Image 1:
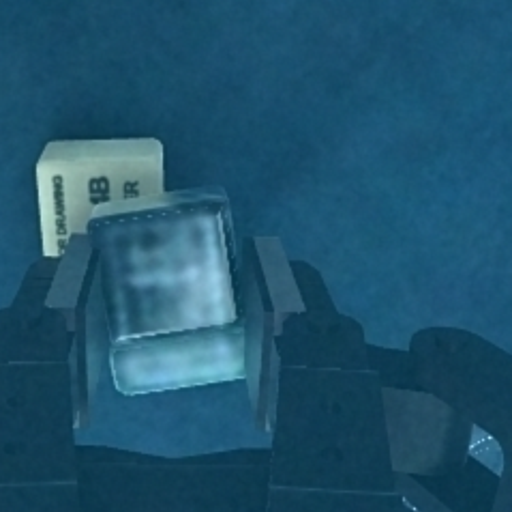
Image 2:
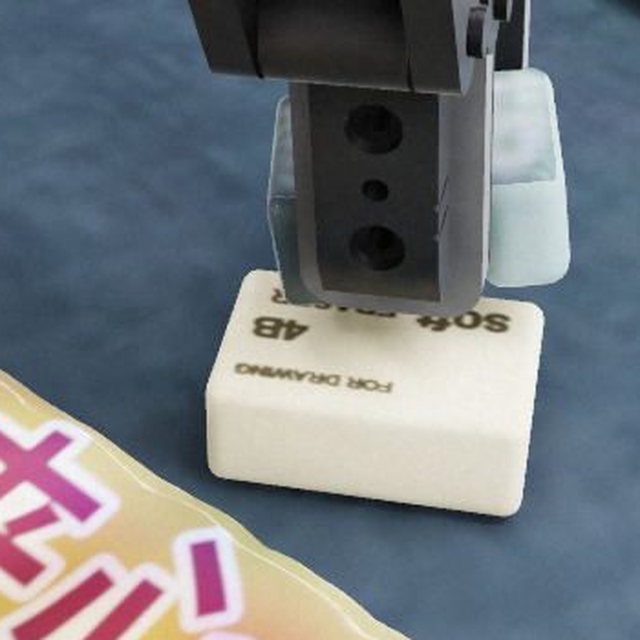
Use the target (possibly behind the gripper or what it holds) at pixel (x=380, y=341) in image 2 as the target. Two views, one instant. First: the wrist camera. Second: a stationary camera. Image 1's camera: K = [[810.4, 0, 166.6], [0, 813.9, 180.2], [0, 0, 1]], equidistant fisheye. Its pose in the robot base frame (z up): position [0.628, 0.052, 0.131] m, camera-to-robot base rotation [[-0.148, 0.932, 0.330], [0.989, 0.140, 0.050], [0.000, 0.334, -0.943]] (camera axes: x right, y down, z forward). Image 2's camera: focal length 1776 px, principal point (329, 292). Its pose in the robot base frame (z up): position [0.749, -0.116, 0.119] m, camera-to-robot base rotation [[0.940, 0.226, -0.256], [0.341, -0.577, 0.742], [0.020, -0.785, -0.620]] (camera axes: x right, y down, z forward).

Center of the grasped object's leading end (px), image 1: (172, 276)
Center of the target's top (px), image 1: (102, 250)
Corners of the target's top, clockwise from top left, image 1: (35, 162), (160, 159), (165, 330), (51, 332)
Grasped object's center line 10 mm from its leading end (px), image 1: (172, 291)
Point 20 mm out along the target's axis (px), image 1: (95, 294)
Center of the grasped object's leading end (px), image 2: (424, 238)
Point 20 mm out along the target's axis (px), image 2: (386, 212)
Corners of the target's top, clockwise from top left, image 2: (247, 262), (544, 298), (528, 429), (204, 387)
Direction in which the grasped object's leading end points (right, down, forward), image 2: [0.13, 0.79, 0.60]
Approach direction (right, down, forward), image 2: [-0.02, 0.78, 0.62]
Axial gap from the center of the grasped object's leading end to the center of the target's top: 6.1 mm
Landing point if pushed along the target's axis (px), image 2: (421, 275)
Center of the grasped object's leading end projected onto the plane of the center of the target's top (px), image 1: (172, 263)

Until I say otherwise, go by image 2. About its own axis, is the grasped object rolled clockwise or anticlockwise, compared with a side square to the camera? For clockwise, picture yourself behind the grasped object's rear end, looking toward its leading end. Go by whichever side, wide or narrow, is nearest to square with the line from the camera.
Clockwise

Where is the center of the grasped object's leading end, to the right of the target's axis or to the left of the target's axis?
Right

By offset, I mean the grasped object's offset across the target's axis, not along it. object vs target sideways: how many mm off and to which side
4.9 mm, right

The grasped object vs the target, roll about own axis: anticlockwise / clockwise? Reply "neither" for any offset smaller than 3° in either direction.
Anticlockwise

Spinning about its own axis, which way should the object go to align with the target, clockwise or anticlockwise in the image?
It should go clockwise.

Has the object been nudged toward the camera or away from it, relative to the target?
Away from it

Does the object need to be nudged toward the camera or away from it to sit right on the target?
Toward it

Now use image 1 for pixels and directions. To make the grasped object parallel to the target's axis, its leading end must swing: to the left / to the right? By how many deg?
1.3° left

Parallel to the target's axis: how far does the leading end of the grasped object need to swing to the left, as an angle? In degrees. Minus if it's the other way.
1.3
